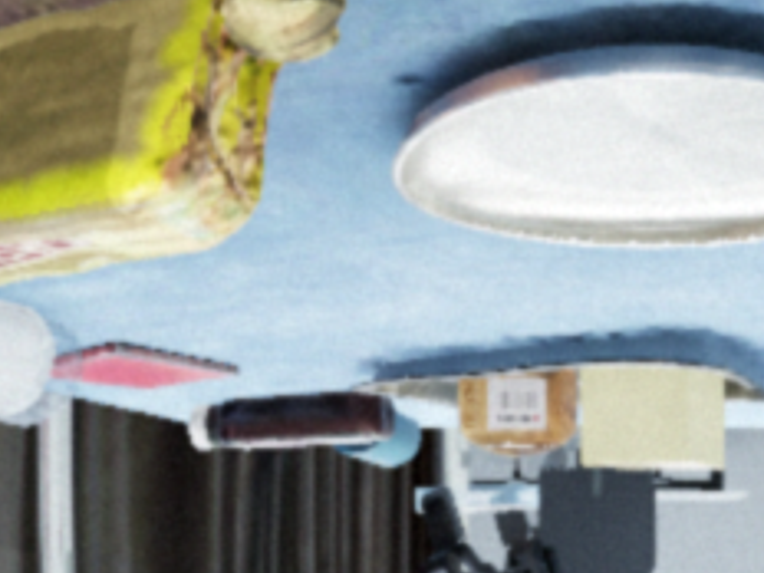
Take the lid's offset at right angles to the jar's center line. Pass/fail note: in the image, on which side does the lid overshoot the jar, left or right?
Left
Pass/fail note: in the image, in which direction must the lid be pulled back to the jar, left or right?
Right
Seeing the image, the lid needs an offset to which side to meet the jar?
The right
